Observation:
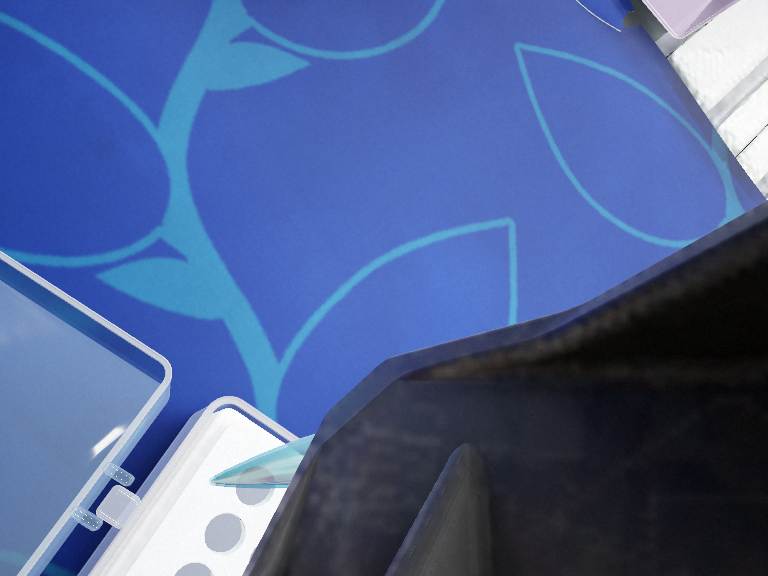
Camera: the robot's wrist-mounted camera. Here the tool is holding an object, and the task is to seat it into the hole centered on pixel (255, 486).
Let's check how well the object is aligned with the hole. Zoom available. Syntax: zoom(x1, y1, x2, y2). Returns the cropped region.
zoom(40, 316, 300, 576)
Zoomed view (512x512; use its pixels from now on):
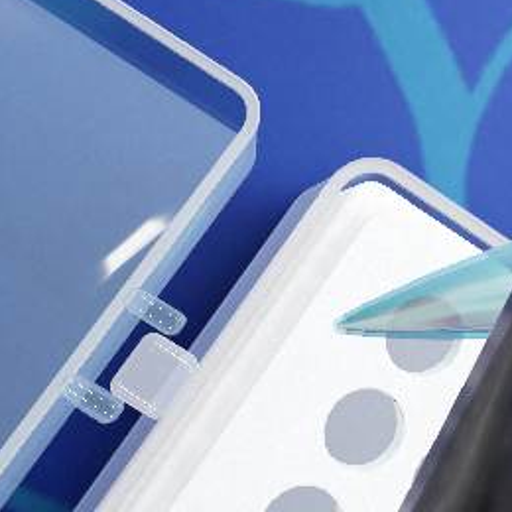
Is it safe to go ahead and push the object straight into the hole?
No. Swing the object's rear end 11 degrees left and 7 degrees down in the image, pivoting on its leading end. Move the object 9.4 mm right and 1.8 mm down in the image. Then slide it straight in.
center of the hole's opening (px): (424, 336)
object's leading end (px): (339, 325)
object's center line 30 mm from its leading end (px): (463, 300)
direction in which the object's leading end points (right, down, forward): [-0.53, 0.30, 0.79]
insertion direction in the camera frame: [-0.37, 0.20, 0.91]
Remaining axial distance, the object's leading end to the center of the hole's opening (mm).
Can't tell exactly from nearly end-on: roughly 1 to 16 mm. A side view would settle it.
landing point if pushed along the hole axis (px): (331, 320)
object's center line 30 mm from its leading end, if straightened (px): (390, 354)
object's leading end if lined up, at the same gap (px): (436, 341)
